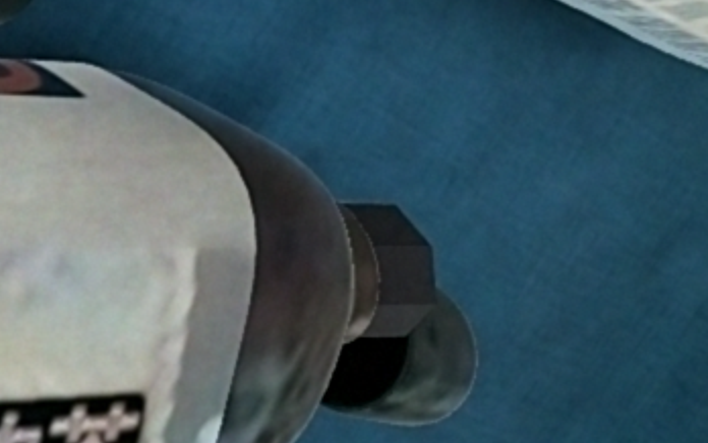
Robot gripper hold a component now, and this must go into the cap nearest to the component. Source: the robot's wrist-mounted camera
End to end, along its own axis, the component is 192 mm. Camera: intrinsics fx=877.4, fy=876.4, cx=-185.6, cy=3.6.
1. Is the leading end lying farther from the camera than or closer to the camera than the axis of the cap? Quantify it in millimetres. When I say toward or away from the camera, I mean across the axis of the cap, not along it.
Closer, 8.5 mm
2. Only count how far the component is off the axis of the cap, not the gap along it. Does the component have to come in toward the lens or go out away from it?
out
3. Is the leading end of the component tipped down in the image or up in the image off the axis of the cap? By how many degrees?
Up, 13.7 degrees
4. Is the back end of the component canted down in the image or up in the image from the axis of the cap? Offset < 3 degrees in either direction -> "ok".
Down
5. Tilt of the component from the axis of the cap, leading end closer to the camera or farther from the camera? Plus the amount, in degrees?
Closer, 6.2 degrees
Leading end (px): x=377, y=265
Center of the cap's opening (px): x=339, y=330
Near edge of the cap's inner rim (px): x=405, y=352
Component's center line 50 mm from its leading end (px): x=121, y=267
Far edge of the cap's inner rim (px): x=282, y=311
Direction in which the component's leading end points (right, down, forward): [0.97, 0.06, 0.24]
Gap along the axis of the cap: 4.6 mm
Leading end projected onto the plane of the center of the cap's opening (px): x=396, y=271
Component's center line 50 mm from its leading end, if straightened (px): x=152, y=197
